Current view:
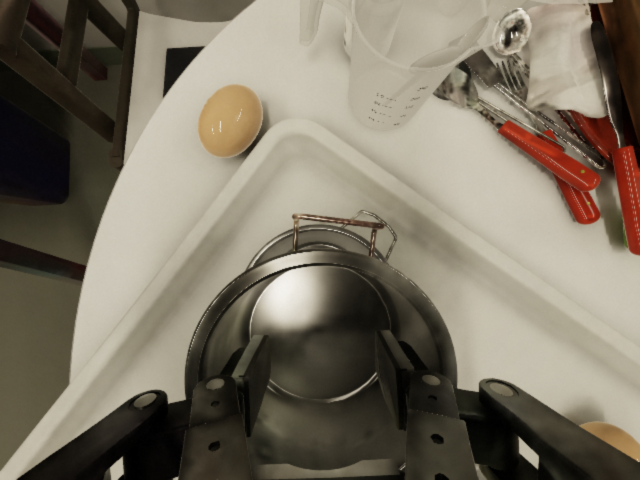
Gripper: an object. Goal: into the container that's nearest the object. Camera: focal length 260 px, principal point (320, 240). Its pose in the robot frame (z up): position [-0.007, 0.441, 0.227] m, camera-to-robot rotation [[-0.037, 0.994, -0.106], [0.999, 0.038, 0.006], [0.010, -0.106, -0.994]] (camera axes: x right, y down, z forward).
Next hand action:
Swing the object's rear end 11° toward the top of the picture, pivoting on its leading end. Shift the object 12.7 mm toward the top of the picture. Then guide it straight in.

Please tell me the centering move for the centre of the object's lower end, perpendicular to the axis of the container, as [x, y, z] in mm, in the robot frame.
[-12.6, -1.0, 0.0]

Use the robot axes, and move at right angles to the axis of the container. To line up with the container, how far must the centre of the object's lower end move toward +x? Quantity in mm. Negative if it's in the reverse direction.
-12.6

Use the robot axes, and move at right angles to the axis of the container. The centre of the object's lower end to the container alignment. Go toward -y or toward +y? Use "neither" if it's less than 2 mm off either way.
neither

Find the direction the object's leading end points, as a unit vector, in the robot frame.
[-0.19, -0.01, -0.98]
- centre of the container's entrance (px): (319, 305)
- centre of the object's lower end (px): (320, 332)
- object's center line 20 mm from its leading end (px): (320, 351)

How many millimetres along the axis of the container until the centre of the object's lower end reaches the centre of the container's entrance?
Hard to tell from nearly end-on: roughly 2 to 19 mm. A side view would settle it.
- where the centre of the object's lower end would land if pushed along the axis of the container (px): (320, 328)
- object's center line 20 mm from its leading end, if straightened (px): (320, 343)
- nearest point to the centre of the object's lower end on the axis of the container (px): (319, 308)
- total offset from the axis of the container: 12.7 mm
